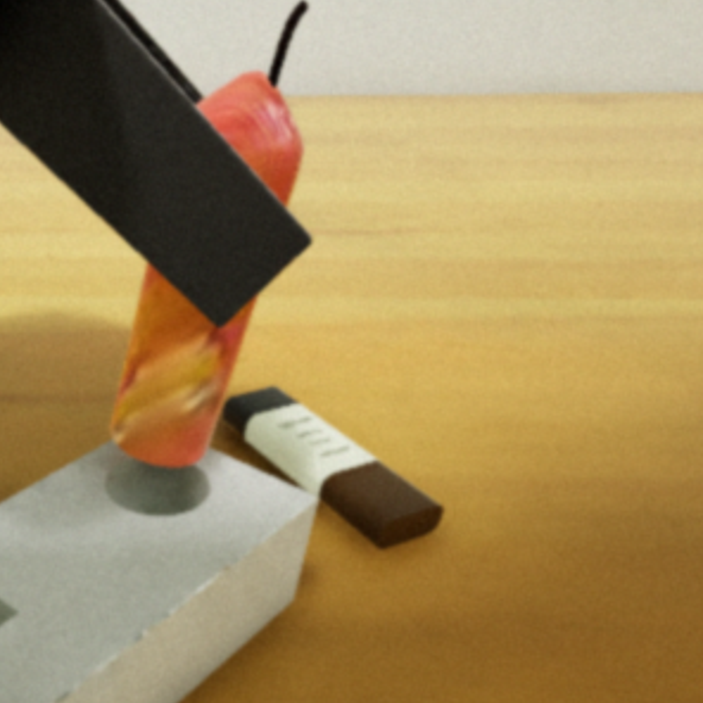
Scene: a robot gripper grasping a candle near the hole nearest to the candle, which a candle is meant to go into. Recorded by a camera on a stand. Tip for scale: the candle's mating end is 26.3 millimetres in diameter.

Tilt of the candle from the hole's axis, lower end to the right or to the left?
Left
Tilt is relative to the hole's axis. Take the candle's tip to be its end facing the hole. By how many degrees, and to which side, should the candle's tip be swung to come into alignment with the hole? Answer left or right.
9.9 degrees, right
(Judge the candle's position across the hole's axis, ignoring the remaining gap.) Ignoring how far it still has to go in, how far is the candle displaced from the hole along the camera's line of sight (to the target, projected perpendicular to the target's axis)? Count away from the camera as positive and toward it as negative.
+12 mm
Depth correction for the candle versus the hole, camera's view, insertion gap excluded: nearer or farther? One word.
nearer
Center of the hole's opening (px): [157, 484]
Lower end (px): [158, 438]
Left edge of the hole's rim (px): [104, 480]
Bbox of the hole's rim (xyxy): [104, 455, 210, 515]
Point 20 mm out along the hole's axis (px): [162, 414]
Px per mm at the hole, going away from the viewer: 2.2
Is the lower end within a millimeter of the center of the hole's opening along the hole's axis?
No
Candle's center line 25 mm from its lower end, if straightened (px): [165, 348]
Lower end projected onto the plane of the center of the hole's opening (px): [156, 458]
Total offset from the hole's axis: 12 mm
